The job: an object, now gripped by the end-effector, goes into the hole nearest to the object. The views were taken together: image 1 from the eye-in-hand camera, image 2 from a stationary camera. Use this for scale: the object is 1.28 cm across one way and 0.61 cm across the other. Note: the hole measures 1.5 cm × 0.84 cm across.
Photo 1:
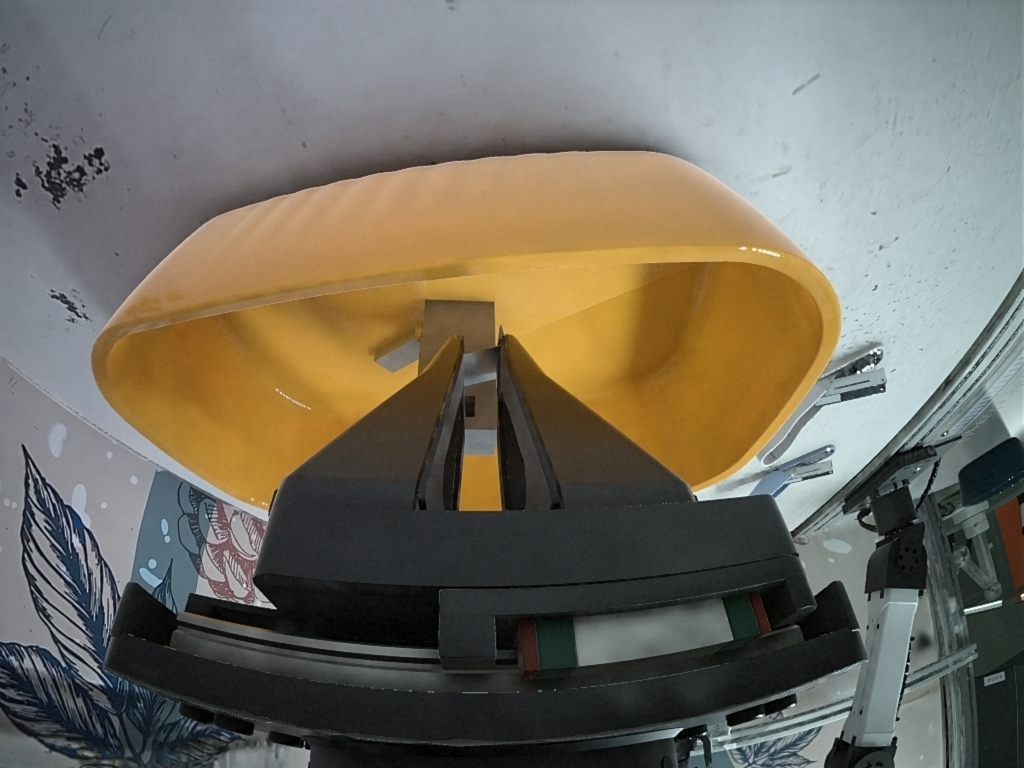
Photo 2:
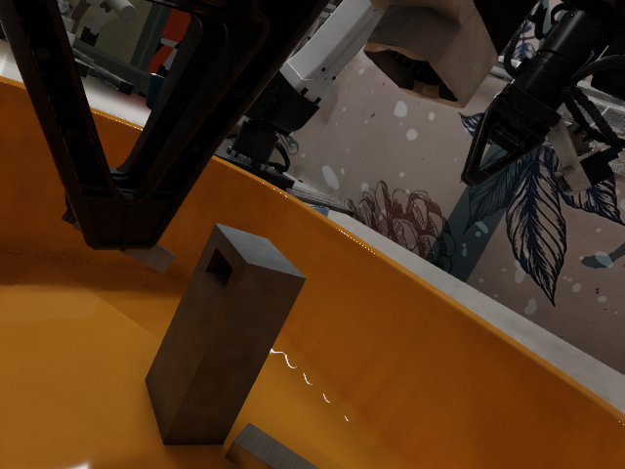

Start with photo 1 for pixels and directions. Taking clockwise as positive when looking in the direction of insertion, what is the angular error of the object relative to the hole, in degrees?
-14.7°
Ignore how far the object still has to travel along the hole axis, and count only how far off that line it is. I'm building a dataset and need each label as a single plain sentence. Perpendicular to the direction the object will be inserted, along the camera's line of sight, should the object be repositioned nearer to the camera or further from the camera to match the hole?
It should be repositioned nearer to the camera.
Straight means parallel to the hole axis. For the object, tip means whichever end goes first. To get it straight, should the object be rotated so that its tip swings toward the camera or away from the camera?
Toward the camera
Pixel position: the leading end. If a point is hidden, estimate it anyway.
(479, 373)
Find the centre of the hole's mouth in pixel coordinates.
(453, 405)
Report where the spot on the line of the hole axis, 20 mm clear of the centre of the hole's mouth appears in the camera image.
(453, 371)
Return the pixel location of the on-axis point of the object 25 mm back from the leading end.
(481, 341)
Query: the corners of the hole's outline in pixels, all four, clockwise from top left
(431, 394), (475, 395), (475, 417), (430, 415)
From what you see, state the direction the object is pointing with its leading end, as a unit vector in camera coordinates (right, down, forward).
[-0.09, 0.32, 0.94]
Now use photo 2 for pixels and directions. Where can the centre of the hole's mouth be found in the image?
(218, 270)
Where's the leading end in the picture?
(160, 258)
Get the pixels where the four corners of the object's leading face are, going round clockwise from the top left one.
(157, 244), (175, 254), (163, 274), (146, 262)
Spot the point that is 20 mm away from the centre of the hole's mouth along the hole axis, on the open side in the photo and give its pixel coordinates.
(150, 253)
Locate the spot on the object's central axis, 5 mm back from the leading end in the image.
(145, 251)
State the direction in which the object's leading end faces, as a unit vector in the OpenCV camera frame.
[0.61, 0.47, 0.64]
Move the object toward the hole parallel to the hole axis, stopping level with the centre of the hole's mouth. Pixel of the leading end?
(205, 269)
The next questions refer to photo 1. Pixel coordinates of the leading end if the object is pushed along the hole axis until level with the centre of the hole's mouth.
(477, 396)
